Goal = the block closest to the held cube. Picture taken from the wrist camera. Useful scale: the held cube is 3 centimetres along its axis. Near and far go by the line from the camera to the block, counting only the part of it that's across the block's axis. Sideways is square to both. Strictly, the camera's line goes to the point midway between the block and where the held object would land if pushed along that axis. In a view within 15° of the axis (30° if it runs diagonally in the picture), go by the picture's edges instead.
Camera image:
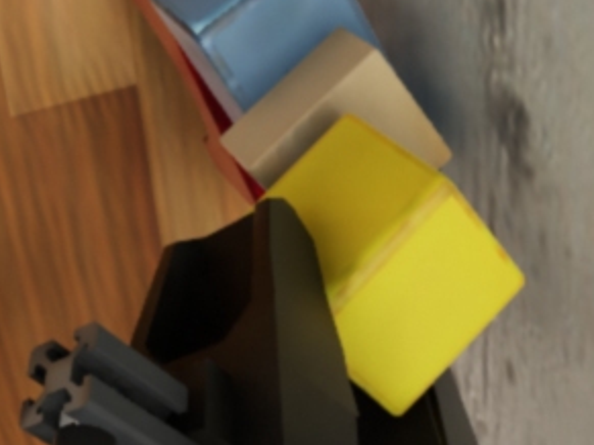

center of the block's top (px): [358, 163]
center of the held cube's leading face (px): [326, 222]
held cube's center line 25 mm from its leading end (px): [408, 294]
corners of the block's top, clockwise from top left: [247, 171], [378, 46], [456, 156], [340, 269]
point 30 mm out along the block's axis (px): [458, 245]
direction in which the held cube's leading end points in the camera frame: [-0.53, -0.33, 0.78]
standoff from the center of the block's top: 6.4 mm
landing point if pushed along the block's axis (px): [308, 205]

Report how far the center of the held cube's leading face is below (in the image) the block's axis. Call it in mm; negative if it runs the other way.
11.0

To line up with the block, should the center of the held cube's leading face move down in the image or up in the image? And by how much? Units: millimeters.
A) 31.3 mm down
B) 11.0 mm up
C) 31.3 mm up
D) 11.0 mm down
B

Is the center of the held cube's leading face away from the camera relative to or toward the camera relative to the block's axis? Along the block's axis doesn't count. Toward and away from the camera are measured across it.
toward

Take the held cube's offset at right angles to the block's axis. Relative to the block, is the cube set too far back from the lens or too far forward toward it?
Too far forward toward the lens, 2.1 mm.
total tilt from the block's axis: 2°
